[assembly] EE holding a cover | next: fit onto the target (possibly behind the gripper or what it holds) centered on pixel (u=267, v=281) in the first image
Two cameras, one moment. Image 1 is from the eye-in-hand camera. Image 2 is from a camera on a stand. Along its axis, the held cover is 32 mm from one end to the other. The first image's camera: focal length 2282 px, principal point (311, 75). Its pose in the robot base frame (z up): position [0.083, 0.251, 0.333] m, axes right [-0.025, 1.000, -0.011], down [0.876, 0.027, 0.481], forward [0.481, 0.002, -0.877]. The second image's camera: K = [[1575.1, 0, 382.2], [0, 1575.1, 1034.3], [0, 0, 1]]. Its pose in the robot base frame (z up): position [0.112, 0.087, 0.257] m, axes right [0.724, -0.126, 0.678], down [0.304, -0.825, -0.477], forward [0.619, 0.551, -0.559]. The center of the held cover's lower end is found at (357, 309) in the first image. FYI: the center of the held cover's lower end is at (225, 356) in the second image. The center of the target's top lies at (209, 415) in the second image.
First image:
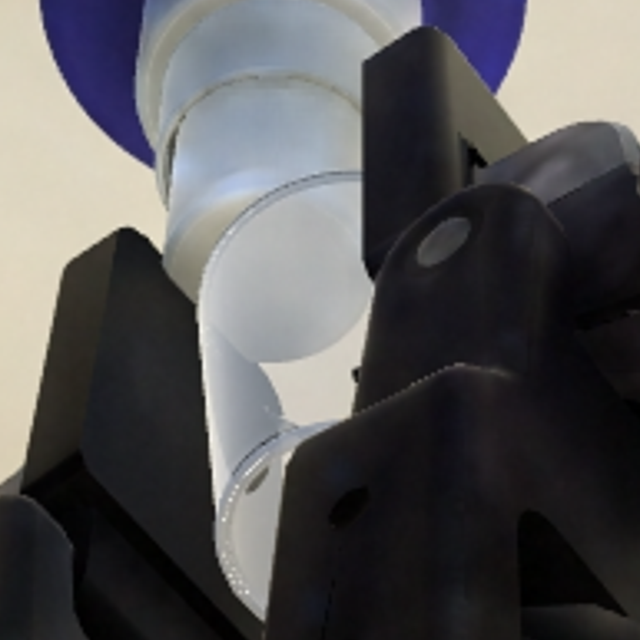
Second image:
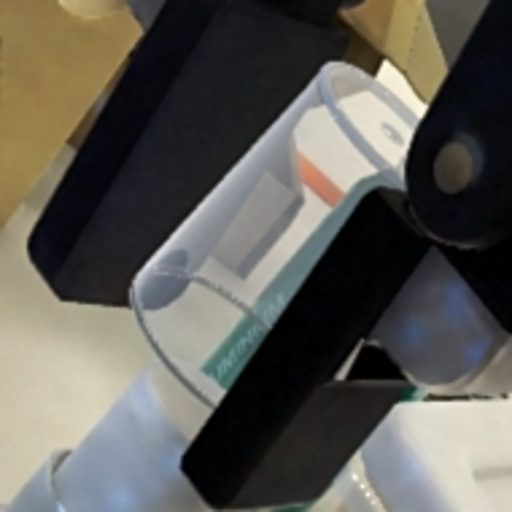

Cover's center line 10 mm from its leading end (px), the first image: (355, 374)
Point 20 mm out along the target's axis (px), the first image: (259, 430)
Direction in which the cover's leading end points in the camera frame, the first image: [0.03, -0.41, 0.91]
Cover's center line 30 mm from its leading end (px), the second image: (385, 143)
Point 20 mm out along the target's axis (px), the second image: (323, 286)
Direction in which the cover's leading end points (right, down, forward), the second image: [-0.62, 0.48, 0.62]
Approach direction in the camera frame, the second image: [-0.68, 0.48, 0.56]
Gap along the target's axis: 3.5 mm
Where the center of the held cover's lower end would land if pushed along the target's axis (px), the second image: (206, 378)
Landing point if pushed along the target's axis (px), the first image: (357, 285)
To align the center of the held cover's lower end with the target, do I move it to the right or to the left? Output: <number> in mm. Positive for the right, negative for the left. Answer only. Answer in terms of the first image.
-7.4
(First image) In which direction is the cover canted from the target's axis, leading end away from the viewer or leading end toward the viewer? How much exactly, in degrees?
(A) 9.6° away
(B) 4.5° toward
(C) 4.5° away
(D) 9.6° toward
C
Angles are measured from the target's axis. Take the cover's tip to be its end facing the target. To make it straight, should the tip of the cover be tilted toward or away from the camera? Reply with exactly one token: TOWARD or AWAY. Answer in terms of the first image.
TOWARD
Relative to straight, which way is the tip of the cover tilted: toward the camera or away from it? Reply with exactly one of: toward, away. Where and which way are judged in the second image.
away
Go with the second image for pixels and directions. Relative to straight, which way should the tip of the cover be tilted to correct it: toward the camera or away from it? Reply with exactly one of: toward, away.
toward
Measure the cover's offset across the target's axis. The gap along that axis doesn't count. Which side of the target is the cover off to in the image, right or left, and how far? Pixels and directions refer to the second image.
Left, 2.9 mm
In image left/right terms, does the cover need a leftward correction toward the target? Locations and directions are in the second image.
No
